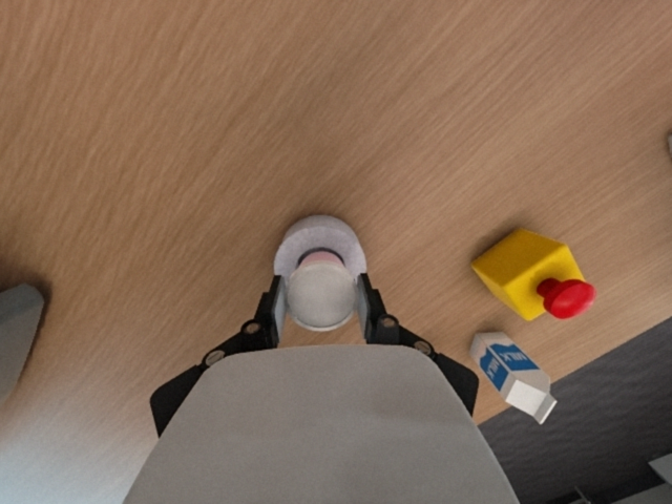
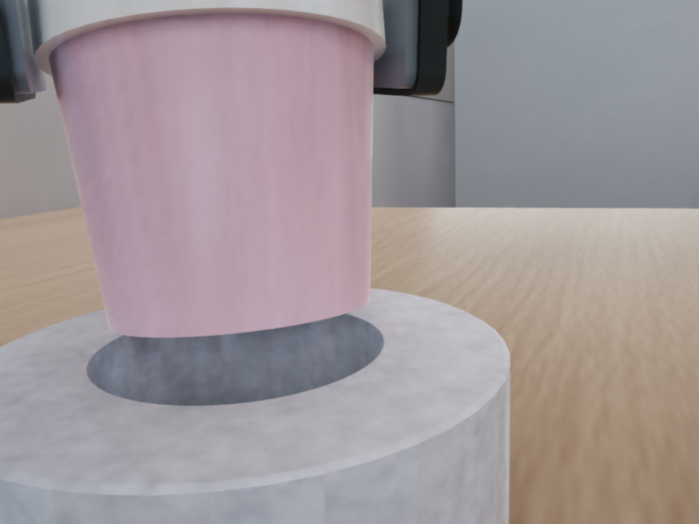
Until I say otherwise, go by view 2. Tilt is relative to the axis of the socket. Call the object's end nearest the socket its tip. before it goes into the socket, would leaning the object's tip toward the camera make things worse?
yes

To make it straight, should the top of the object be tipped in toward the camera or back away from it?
It should be tipped 6.9 degrees in toward the camera.

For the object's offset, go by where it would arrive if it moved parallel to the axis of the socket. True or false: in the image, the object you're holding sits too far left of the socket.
False

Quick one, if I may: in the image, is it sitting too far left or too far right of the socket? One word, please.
right
